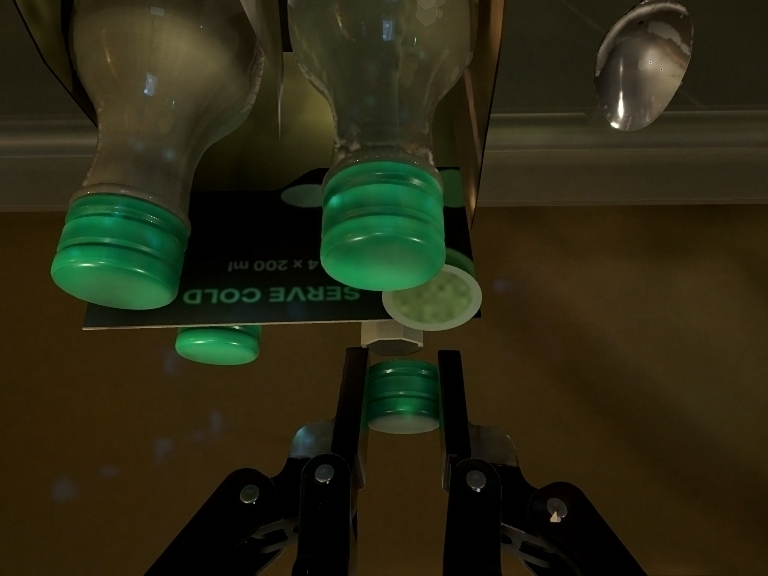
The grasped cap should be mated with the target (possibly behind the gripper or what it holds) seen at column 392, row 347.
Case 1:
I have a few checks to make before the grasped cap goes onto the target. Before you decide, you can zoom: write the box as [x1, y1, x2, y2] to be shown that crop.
[340, 330, 490, 480]
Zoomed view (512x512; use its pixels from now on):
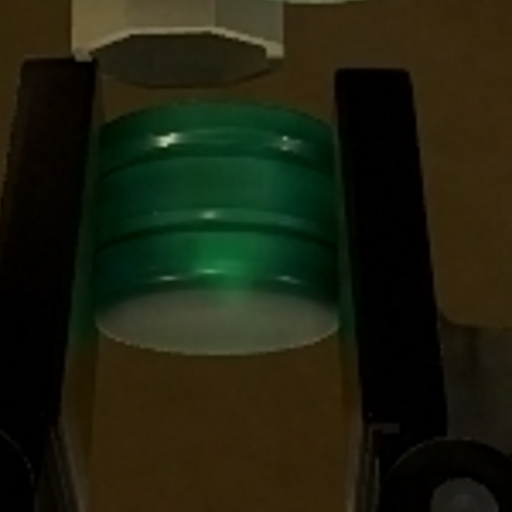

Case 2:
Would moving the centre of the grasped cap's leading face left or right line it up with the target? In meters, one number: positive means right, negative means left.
-0.0035

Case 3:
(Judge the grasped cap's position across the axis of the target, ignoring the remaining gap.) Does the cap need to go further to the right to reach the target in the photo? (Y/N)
N
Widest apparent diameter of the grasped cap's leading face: 260 px
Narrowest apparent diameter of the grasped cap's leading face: 96 px

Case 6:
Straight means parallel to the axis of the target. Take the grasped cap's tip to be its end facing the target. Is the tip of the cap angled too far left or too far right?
Too far right
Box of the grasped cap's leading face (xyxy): [87, 95, 347, 192]

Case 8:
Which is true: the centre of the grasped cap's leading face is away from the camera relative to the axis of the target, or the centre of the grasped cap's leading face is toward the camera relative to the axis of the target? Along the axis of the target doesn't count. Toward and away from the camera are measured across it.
Away

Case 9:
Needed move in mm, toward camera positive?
12.1 mm
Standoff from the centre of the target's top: 0.0051 m

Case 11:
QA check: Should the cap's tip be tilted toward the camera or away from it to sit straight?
The tip should be tilted 7° toward the camera.

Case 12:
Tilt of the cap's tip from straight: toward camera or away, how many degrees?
Away, 7°
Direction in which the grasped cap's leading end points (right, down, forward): [0.03, -0.85, 0.52]
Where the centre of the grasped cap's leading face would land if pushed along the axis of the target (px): (215, 96)
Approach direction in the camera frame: [0.00, -0.91, 0.41]
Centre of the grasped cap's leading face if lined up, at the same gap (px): (179, 114)
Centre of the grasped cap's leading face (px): (216, 147)
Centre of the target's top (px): (179, 60)
